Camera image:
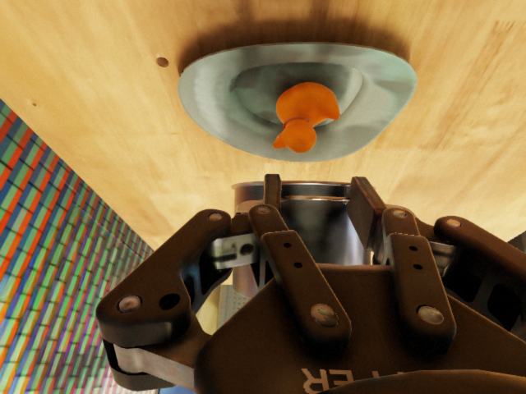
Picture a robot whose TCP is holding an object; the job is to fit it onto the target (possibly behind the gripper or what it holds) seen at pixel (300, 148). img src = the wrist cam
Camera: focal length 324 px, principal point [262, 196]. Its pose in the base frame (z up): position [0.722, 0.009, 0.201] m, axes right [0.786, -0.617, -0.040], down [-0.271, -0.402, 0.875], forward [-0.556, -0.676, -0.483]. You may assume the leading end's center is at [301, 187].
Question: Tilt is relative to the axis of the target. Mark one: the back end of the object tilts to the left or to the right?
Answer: left
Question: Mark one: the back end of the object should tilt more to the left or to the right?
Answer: right
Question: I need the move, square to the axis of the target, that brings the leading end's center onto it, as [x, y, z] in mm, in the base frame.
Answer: [0.1, 0.4, 0.0]
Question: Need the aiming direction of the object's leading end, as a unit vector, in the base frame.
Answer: [0.26, 0.35, -0.90]
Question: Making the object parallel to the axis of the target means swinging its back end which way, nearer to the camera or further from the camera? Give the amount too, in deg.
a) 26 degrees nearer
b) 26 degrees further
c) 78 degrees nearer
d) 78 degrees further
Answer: a
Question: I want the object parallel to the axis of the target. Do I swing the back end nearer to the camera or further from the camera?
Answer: Nearer
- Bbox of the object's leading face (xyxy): [231, 179, 375, 192]
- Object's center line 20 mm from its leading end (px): [301, 216]
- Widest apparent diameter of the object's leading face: 145 px
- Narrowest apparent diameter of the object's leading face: 13 px
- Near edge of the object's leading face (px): [299, 179]
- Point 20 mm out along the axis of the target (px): [301, 171]
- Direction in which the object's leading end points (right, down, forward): [0.02, -1.00, 0.05]
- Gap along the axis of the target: 32.5 mm
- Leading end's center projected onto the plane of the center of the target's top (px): [300, 149]
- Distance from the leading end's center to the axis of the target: 0.4 mm
